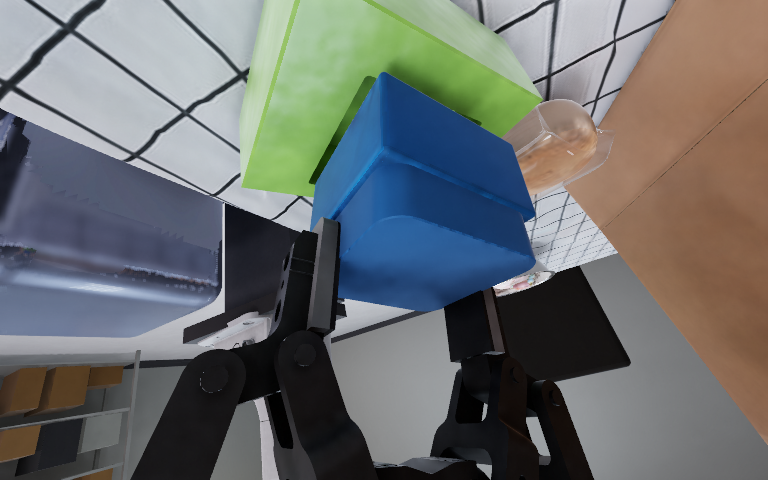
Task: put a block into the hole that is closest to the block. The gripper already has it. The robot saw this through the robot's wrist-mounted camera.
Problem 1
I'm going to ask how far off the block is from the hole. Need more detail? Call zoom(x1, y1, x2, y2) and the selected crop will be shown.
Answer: zoom(210, 0, 590, 380)
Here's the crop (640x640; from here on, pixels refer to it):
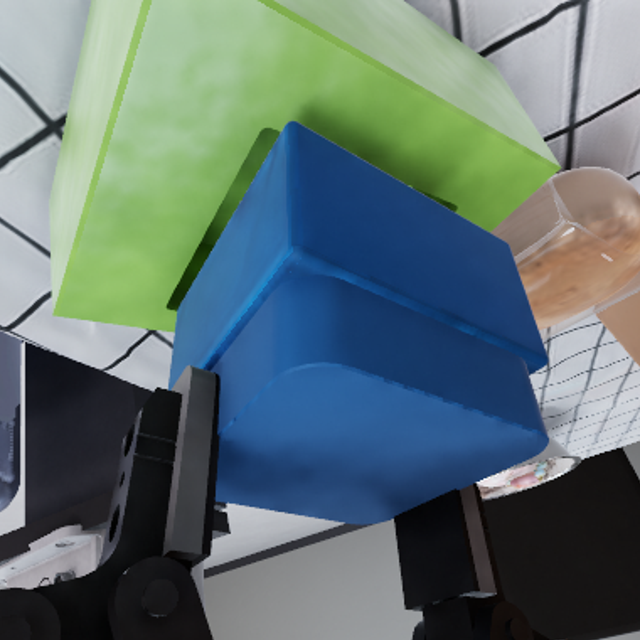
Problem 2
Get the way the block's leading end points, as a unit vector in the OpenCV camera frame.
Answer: [-0.02, -0.86, 0.51]
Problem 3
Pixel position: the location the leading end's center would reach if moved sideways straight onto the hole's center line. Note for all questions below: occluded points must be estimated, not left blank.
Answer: [320, 304]
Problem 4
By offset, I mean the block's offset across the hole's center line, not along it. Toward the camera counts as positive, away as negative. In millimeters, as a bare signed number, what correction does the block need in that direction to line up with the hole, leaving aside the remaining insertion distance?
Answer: -9.9
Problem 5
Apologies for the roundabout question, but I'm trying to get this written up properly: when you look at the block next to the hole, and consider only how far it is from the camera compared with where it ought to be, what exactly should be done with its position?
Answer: Move it farther from the camera
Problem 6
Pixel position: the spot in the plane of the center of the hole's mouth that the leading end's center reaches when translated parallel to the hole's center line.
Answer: [317, 231]
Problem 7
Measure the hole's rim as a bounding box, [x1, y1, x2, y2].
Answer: [164, 124, 460, 336]
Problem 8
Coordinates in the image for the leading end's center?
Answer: [332, 277]
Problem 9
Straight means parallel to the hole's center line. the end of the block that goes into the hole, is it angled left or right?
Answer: right
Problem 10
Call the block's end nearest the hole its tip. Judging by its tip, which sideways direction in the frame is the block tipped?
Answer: Right
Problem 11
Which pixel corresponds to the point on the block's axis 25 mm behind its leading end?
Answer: [339, 354]
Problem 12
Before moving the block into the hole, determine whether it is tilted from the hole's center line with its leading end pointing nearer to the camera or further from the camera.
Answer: Further
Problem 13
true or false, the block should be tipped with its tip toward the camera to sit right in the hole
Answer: true
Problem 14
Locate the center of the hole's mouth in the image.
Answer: [307, 259]
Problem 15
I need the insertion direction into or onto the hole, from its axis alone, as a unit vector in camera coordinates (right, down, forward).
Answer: [-0.22, -0.88, 0.42]
